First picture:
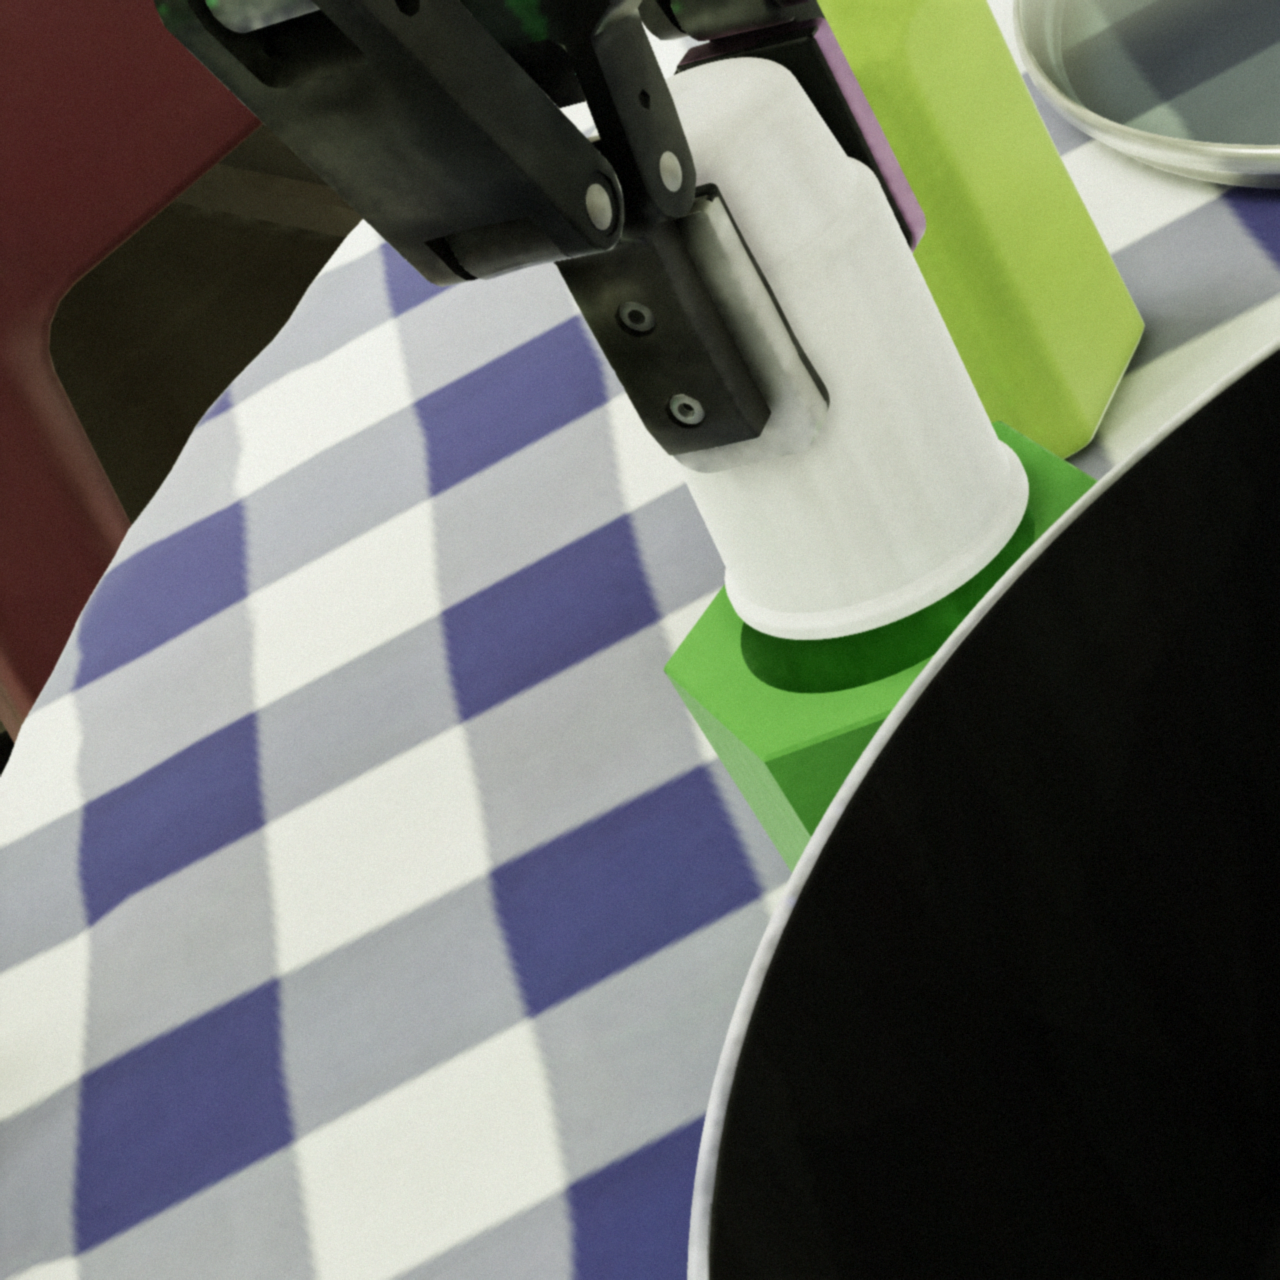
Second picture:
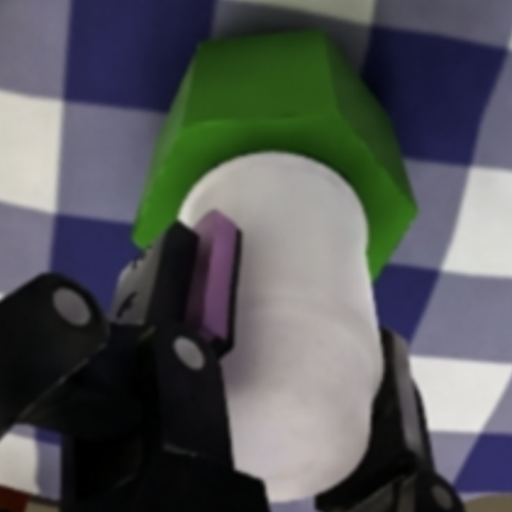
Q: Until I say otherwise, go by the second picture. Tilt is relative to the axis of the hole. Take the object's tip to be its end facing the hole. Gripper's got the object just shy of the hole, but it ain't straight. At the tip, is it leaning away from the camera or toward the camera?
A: Away
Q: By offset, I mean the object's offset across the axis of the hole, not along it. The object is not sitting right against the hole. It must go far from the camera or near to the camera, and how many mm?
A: Far from the camera, by 2 mm.
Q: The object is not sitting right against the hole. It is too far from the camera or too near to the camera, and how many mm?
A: Too near to the camera, by 2 mm.
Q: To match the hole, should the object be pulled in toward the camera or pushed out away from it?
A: Pushed out
